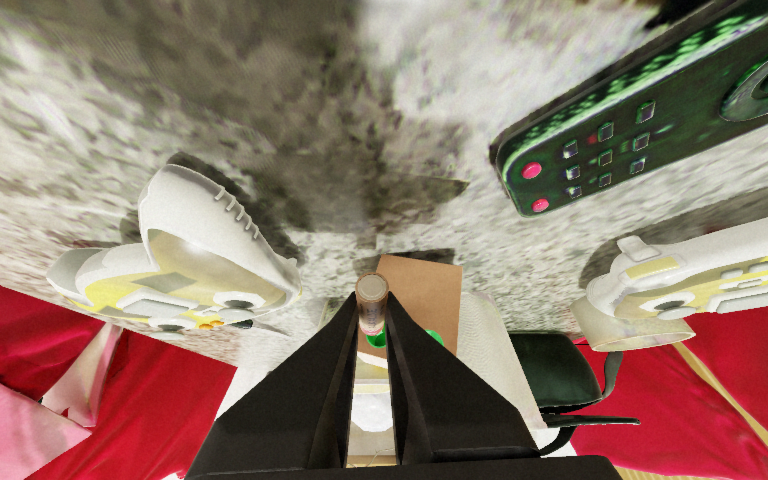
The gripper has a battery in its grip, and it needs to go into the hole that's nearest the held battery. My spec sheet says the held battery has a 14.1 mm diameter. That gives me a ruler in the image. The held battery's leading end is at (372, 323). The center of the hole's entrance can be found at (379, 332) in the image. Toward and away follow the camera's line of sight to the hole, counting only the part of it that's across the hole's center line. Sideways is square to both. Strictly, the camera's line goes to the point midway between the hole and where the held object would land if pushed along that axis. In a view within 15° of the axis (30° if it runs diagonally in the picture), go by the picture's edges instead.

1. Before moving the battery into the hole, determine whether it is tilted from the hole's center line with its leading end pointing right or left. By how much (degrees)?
9° left
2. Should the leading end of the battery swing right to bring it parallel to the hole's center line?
Yes
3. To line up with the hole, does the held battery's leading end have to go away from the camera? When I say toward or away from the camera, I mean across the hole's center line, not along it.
No
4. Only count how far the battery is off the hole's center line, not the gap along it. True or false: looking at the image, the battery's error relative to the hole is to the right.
False
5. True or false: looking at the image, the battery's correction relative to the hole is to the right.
True
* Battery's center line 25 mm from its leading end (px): (372, 308)
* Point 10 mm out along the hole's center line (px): (377, 328)
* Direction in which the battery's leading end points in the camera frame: [-0.04, 0.61, 0.79]
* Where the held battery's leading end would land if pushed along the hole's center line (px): (374, 328)
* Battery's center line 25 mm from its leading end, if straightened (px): (363, 308)
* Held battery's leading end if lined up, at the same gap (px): (377, 327)
